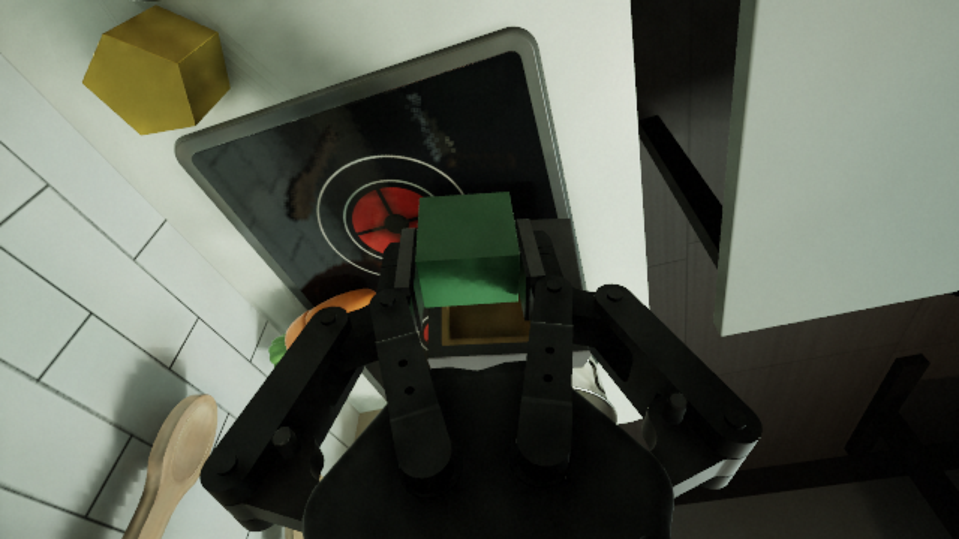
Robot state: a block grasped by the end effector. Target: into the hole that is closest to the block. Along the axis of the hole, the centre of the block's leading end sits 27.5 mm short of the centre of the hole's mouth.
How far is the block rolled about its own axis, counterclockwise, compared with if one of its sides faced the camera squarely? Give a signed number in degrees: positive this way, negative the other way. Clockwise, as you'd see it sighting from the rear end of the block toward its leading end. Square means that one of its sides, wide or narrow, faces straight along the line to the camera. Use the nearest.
-1
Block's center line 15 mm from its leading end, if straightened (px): (468, 252)
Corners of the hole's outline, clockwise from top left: (446, 262), (527, 258), (535, 335), (447, 339)
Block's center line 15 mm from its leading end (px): (467, 244)
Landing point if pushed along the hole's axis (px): (471, 298)

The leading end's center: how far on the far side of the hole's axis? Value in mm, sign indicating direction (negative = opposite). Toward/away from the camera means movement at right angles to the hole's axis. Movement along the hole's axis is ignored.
-0.2
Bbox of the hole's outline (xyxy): [446, 258, 535, 339]

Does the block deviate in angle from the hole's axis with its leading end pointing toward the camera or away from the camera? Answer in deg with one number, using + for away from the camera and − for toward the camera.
-16

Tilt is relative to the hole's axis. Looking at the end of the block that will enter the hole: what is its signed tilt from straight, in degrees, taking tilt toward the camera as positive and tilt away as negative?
16°
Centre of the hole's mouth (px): (489, 297)
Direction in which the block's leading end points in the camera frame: [0.04, 0.70, 0.72]
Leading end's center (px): (469, 270)
